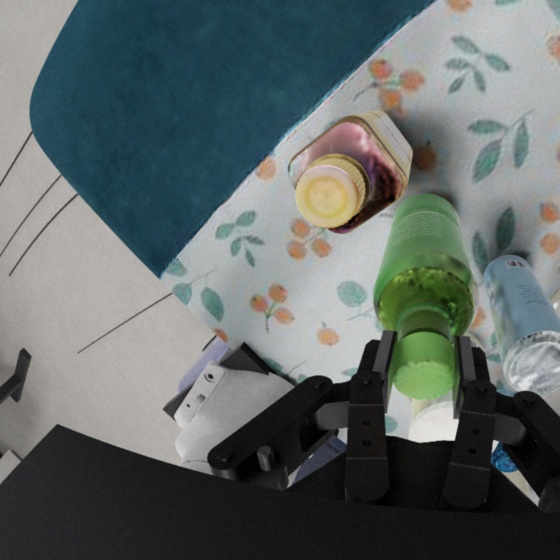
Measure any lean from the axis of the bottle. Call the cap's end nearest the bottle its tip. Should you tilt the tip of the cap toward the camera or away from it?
away
